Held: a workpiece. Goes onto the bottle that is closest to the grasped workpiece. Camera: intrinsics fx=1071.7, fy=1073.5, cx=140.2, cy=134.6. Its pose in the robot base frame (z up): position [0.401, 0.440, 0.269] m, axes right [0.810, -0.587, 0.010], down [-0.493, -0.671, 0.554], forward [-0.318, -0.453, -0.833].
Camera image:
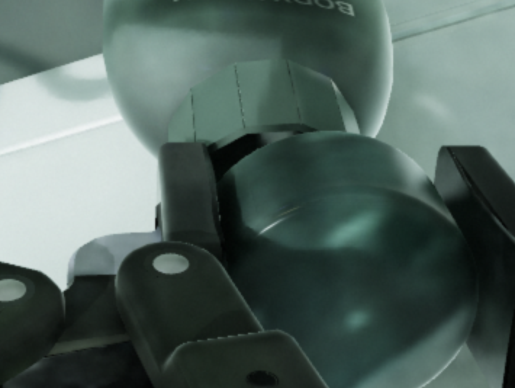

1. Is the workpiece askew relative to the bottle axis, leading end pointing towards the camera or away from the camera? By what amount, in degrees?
11° away

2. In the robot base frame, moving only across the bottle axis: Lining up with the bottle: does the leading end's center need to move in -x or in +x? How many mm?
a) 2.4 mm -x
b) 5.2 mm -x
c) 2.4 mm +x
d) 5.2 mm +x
b

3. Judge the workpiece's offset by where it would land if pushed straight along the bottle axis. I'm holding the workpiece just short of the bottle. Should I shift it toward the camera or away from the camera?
I should shift it toward the camera.

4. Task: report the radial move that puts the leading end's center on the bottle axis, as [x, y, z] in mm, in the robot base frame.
[-5.2, 4.1, 0.0]

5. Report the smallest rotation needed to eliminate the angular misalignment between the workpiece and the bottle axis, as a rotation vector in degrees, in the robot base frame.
[9, -7, 0]

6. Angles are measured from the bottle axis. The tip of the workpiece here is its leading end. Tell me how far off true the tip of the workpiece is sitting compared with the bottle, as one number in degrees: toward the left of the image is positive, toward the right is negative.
3°

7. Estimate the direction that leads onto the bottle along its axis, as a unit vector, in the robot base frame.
[0.00, 0.00, -1.00]
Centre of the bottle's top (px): [272, 208]
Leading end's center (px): [318, 232]
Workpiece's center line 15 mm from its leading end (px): [337, 281]
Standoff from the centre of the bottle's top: 5.7 mm
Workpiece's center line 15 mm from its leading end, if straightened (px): [334, 298]
